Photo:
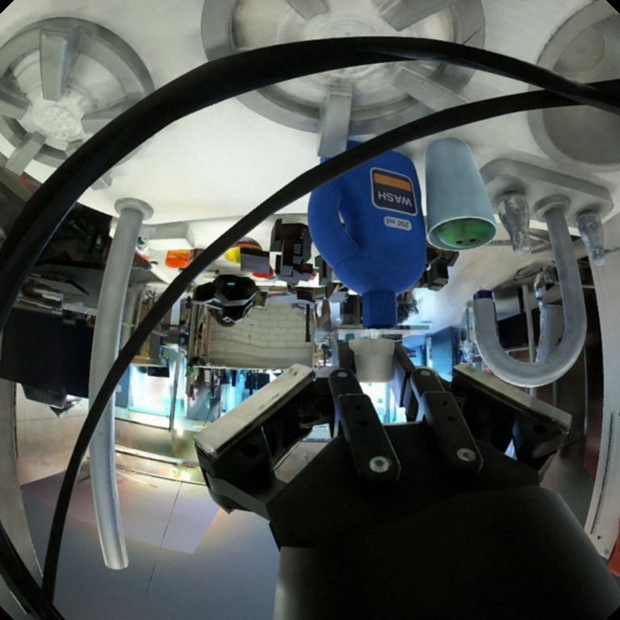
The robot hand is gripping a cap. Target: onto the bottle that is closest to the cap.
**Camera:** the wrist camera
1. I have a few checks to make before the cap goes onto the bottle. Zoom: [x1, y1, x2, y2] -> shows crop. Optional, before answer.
[320, 300, 420, 400]
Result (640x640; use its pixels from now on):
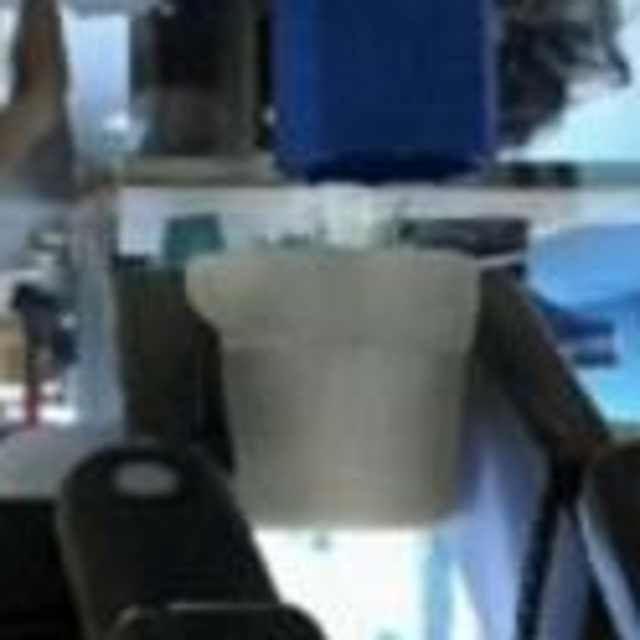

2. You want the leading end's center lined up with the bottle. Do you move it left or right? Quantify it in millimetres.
Right, 5.0 mm

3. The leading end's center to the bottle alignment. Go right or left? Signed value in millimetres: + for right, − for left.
+5.0

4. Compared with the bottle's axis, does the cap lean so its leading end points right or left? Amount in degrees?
Right, 1°
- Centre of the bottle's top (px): (387, 169)
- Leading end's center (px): (331, 260)
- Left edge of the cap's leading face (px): (186, 261)
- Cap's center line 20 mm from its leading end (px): (328, 493)
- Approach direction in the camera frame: [0.03, -0.98, 0.22]
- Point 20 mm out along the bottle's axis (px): (389, 400)
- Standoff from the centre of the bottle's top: 7.9 mm
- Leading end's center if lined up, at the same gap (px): (388, 260)
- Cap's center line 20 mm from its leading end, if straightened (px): (331, 493)
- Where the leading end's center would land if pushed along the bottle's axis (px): (331, 169)
